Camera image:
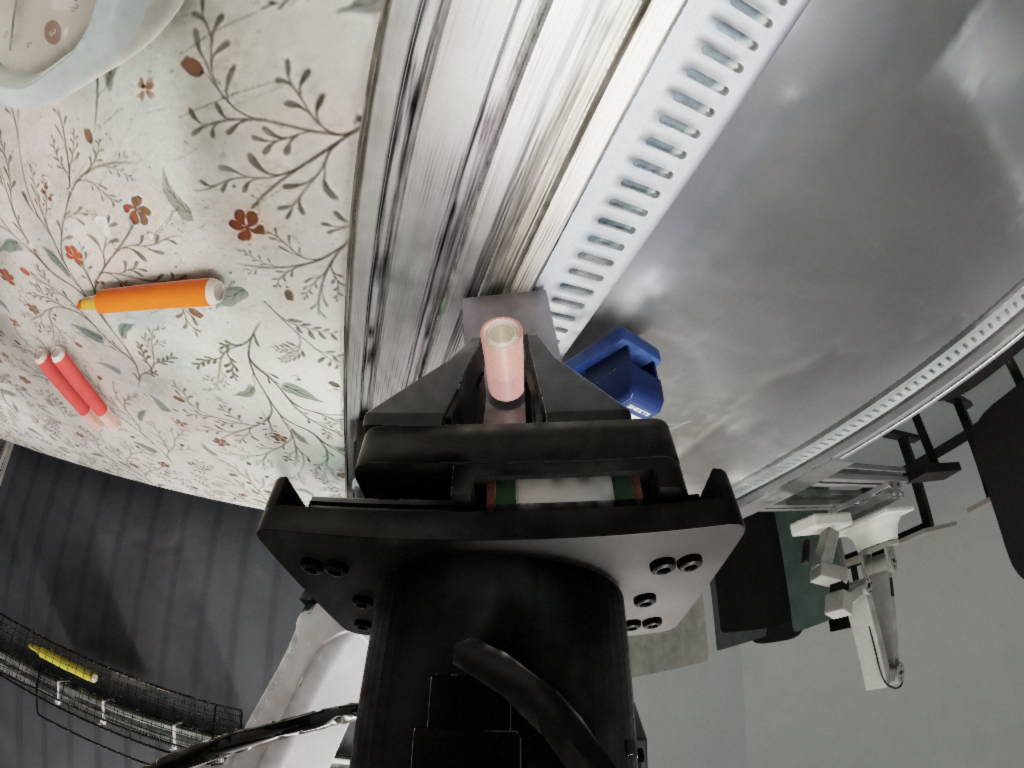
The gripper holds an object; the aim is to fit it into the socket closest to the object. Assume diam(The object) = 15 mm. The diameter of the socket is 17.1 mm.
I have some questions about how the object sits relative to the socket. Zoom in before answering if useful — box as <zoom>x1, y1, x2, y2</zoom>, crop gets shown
<zoom>450, 310, 570, 430</zoom>
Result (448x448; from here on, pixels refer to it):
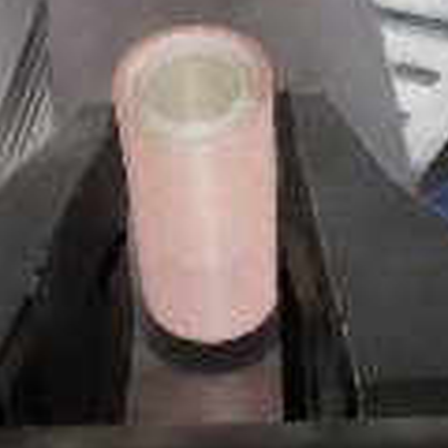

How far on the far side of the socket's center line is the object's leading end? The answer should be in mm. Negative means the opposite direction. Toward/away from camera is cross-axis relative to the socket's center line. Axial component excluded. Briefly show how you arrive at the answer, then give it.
Leading end at (211, 283), socket at (211, 308)
Gap along the axis ≈ 4.9 mm
Pushed straight in, it lands at (213, 306)
Its miss has a component of 1.6 px further from the camera
Scale that way ≈ 7.65 px/mm
Offset = 1.6 / 7.65 = 0.2 mm
=> 0.2

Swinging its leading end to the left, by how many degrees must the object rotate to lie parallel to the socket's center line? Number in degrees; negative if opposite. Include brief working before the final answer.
Leading end at (211, 283)
30 mm back along its center line: (195, 115)
If it were straight, that would be at (200, 115)
The difference has a component of 5.2 px to the left
At about 10.55 px/mm, that's 5.2 / 10.55 = 0.5 mm
Its back end leans asin(0.5 / 30) = 1° that way, so its leading end points to the right
=> 1

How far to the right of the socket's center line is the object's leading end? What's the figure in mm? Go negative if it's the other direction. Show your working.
Leading end at (211, 283), socket at (211, 308)
Gap along the axis ≈ 4.9 mm
Pushed straight in, it lands at (213, 306)
Its miss has a component of 1.6 px to the right
Scale that way ≈ 8.94 px/mm
Offset = 1.6 / 8.94 = 0.2 mm
=> 0.2
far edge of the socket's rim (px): (207, 244)
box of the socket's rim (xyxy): [135, 244, 287, 375]
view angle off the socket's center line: 31°
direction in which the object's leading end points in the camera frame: [0.04, 0.53, 0.85]
